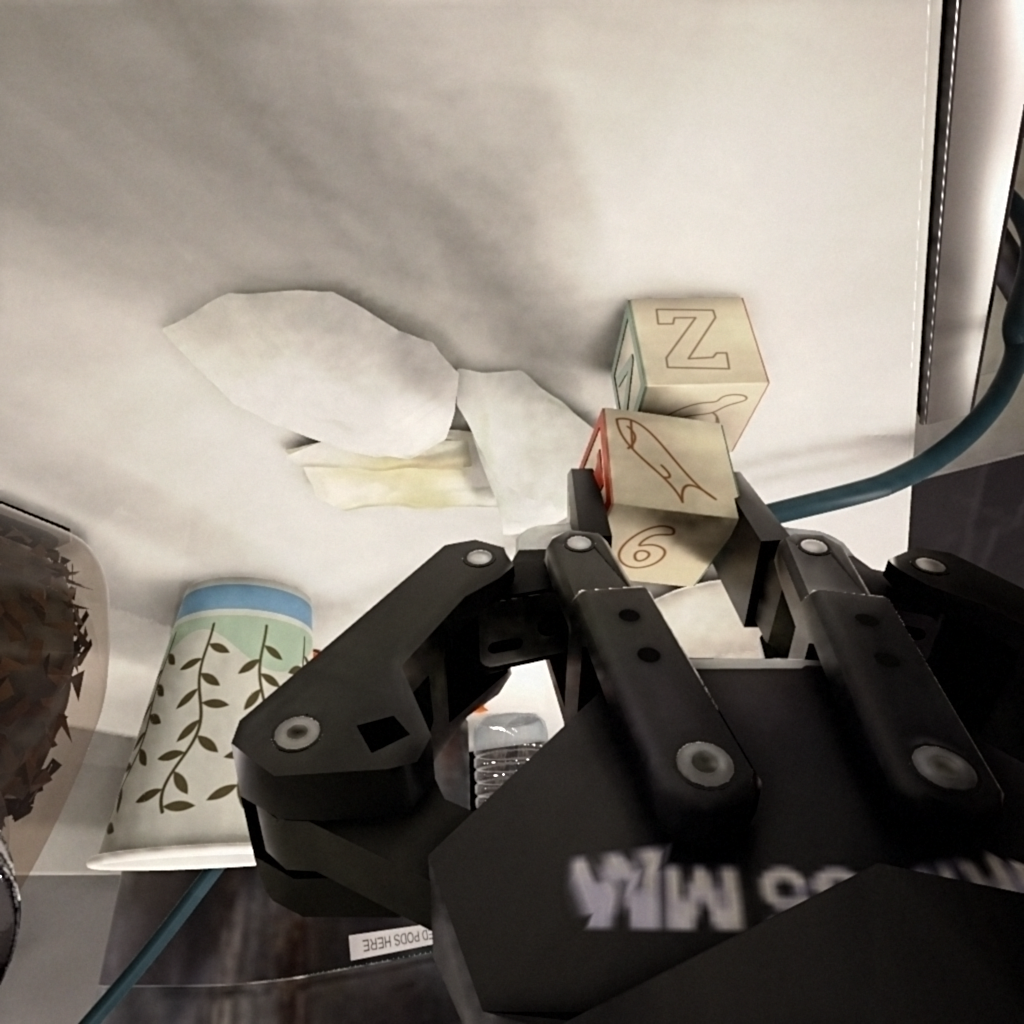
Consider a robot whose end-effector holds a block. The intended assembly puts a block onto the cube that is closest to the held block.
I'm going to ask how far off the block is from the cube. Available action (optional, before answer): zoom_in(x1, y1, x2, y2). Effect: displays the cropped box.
zoom_in(450, 210, 810, 570)
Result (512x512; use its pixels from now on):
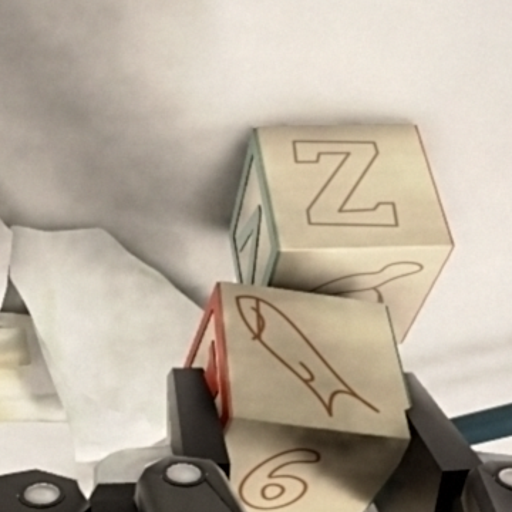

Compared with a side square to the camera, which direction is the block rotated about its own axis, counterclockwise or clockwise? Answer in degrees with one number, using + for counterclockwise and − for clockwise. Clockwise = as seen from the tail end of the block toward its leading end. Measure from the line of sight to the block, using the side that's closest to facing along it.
-24

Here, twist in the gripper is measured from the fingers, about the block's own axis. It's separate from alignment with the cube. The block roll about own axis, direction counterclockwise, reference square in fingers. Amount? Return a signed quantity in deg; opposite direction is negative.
-10

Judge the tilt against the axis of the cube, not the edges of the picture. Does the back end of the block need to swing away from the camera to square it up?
Yes

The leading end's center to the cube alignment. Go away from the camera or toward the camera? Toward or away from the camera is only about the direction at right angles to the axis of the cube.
toward

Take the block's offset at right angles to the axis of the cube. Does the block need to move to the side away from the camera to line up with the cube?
No

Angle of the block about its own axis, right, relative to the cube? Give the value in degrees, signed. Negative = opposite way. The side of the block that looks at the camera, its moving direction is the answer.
8

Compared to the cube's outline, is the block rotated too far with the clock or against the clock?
with

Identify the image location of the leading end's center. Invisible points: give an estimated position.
(275, 348)

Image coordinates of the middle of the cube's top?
(344, 302)

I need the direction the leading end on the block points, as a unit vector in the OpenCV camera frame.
[0.02, -0.80, 0.61]

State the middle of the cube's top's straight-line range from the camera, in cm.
18.1 cm

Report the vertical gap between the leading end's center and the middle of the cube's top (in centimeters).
0.59

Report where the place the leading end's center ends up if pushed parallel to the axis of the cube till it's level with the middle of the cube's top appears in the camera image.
(270, 322)

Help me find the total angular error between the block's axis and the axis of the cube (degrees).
9
